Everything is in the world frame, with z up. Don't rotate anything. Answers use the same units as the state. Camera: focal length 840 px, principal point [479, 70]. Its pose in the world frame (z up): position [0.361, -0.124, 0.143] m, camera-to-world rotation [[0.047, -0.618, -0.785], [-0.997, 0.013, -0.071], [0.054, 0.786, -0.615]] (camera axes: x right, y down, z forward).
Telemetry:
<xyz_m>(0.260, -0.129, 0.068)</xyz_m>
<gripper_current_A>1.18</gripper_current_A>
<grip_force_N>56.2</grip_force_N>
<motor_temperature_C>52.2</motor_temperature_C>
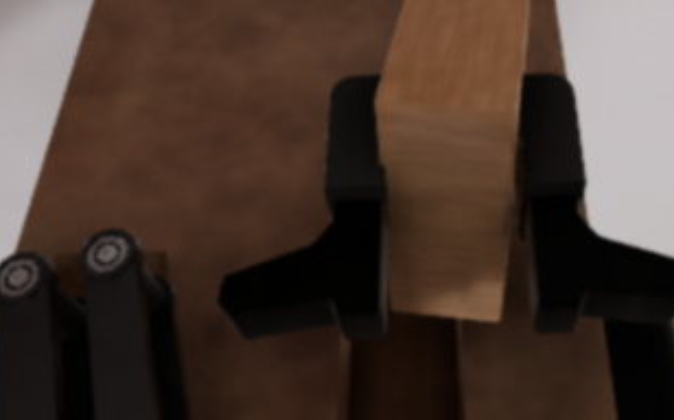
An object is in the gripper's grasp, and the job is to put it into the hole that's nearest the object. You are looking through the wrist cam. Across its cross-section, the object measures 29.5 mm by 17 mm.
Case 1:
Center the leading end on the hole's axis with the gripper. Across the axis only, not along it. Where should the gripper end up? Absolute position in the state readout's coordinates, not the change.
(0.260, -0.120, 0.080)

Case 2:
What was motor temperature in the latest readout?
52.2 C
